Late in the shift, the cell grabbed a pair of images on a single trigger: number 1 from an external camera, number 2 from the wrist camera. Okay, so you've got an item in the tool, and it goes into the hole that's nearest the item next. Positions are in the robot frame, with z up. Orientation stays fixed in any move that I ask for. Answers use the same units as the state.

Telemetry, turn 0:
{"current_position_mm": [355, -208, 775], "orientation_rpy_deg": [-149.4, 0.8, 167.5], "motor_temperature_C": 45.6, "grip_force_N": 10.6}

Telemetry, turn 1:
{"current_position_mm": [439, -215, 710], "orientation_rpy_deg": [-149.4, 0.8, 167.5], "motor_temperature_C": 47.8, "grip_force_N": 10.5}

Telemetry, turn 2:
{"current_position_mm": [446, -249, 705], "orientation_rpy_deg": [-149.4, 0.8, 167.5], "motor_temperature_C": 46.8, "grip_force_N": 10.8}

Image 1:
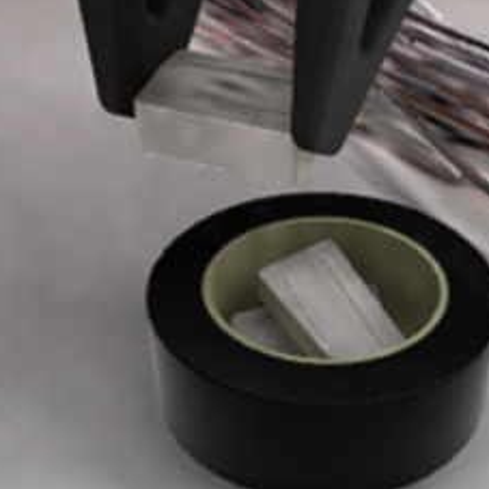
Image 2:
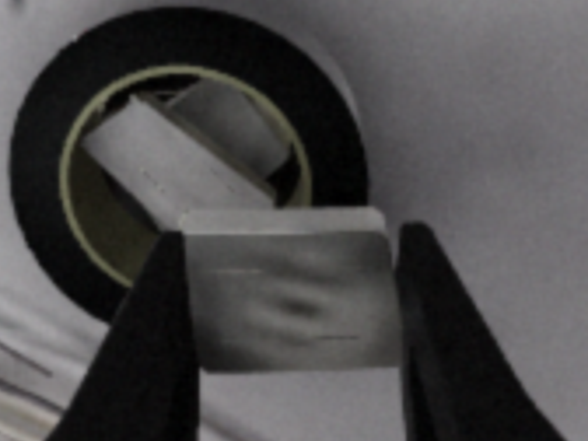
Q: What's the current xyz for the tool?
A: [446, -249, 705]
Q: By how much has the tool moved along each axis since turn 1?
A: [7, -34, -5]
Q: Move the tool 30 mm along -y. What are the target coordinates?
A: [446, -279, 705]
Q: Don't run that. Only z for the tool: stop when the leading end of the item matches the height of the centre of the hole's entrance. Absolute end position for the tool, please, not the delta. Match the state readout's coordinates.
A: [446, -249, 686]
